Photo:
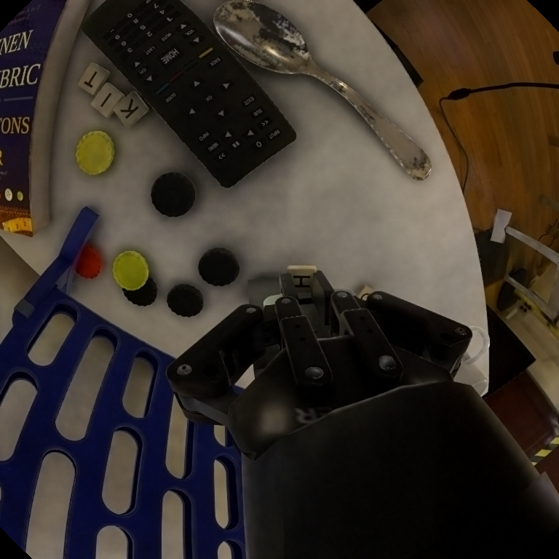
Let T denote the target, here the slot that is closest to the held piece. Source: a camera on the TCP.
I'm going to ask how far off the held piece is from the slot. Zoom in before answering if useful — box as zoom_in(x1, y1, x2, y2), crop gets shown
zoom_in(270, 240, 370, 340)
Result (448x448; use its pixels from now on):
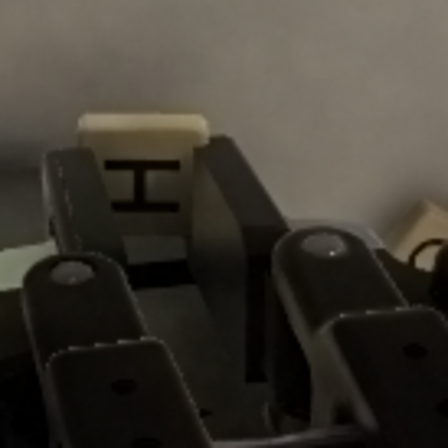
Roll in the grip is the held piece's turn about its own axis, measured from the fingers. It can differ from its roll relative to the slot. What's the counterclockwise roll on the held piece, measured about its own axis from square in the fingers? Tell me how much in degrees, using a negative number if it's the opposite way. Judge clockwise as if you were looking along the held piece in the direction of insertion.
-10
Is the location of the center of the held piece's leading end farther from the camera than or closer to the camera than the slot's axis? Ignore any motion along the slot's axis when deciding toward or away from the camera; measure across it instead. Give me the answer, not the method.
Closer
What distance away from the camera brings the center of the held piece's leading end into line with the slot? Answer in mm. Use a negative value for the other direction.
1.7
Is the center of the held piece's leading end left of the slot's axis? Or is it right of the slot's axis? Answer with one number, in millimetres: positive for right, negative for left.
-0.7
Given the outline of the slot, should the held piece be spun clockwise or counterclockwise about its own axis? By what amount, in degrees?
12° counterclockwise
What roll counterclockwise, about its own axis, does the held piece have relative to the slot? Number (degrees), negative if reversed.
-12
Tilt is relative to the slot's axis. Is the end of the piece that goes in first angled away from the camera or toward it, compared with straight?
toward
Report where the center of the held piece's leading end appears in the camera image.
(141,231)
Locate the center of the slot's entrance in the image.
(143,276)
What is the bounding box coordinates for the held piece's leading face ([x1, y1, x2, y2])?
[79, 221, 203, 240]
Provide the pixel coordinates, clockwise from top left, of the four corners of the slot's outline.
(77,270), (200,258), (210,281), (83,294)
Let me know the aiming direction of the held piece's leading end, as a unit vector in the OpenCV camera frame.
[0.03, 0.87, 0.49]
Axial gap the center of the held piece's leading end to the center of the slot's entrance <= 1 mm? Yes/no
No
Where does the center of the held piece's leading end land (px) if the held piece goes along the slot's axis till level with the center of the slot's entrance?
(139,282)
